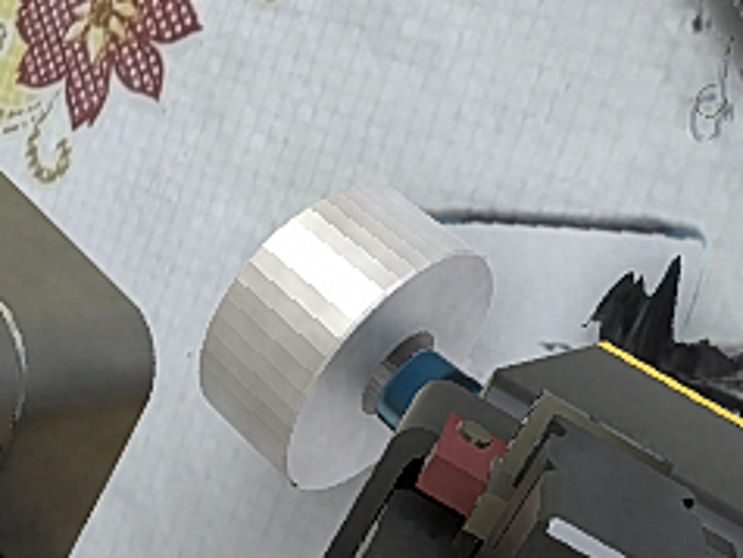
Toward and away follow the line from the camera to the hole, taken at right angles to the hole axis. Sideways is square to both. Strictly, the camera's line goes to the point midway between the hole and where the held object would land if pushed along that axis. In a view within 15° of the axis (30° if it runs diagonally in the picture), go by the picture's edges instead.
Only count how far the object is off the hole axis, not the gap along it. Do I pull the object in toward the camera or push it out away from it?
Pull it in toward the camera, 3.4 mm.

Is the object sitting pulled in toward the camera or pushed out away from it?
Pushed out away from the camera, 3.4 mm.
